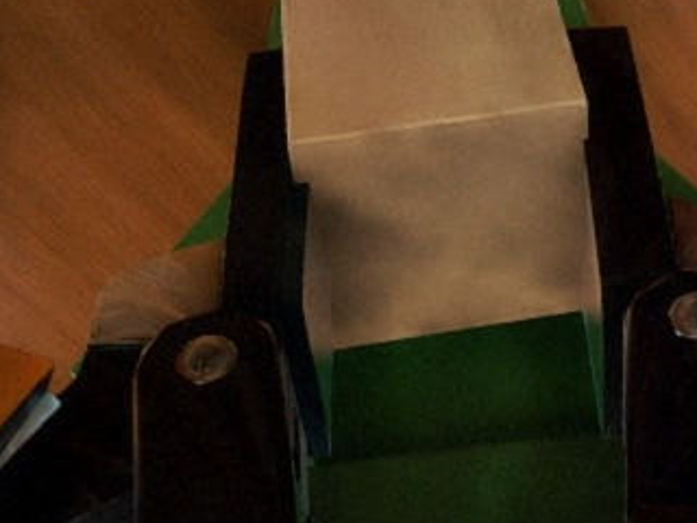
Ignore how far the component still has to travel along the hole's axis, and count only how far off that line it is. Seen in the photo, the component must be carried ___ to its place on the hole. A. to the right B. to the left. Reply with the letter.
B
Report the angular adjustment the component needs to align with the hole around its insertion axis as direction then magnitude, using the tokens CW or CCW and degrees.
CW 4
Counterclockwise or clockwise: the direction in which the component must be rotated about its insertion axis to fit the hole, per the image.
clockwise
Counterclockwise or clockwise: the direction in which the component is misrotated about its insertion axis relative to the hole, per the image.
counterclockwise
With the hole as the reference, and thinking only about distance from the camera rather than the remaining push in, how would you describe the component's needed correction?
Closer to the camera
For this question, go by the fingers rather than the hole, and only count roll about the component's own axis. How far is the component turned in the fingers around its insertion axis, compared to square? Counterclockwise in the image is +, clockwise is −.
5°
